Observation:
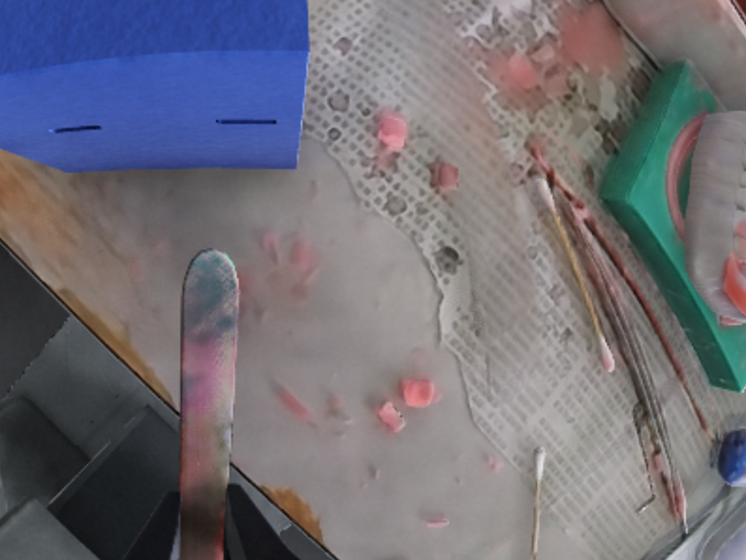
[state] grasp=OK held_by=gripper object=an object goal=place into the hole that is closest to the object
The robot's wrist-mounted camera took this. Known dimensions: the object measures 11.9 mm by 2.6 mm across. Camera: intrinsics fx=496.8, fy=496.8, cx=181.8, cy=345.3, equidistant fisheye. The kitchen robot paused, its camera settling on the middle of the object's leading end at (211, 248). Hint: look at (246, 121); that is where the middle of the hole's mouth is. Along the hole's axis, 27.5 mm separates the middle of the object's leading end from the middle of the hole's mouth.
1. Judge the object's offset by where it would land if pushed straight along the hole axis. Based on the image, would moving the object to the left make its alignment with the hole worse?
Yes
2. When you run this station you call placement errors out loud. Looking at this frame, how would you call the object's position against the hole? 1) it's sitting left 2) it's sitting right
1
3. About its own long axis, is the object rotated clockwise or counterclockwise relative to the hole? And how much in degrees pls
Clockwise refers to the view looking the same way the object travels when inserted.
7 degrees clockwise
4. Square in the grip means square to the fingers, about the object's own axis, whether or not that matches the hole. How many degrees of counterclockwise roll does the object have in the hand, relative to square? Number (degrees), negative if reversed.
3
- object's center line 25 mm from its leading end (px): (208, 368)
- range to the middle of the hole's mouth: 10.8 cm
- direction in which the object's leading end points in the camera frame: [0.03, -0.99, -0.14]
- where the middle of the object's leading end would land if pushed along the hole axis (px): (214, 118)
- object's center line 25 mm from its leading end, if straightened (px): (208, 367)
